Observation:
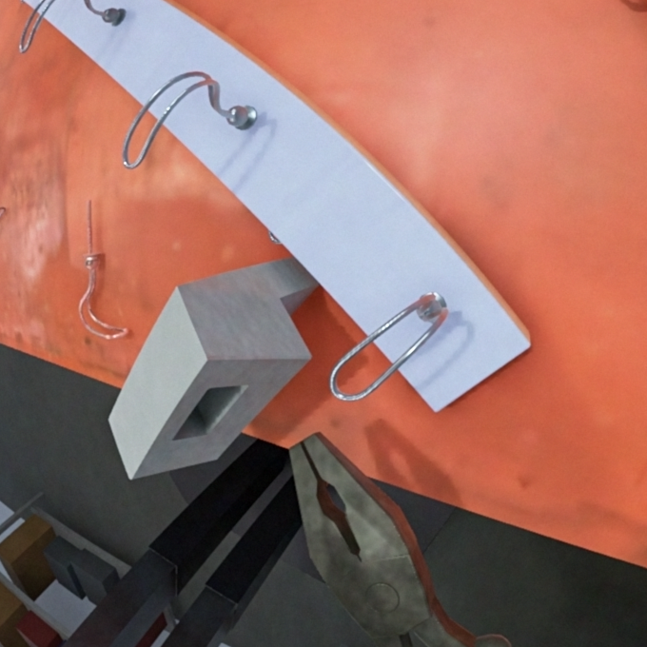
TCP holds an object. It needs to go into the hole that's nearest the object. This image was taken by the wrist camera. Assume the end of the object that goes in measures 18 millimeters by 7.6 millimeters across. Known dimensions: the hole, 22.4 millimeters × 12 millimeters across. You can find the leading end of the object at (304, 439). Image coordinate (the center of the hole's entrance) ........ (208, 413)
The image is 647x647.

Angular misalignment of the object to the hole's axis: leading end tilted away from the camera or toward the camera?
Toward

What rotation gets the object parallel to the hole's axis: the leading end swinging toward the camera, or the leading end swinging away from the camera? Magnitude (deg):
Away, 9.8°

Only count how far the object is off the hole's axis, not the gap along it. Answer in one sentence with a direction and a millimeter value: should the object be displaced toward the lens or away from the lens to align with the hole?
It should be displaced 7.1 mm toward the lens.

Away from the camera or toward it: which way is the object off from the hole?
away

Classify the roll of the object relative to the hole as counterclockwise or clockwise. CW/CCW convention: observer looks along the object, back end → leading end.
Clockwise

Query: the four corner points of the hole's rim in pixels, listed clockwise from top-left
(208, 388), (249, 384), (208, 434), (171, 441)

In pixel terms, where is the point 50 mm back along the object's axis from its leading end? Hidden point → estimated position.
(397, 607)

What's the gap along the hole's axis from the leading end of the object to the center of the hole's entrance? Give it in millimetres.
15.2 mm

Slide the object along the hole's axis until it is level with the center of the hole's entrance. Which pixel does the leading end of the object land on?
(278, 390)
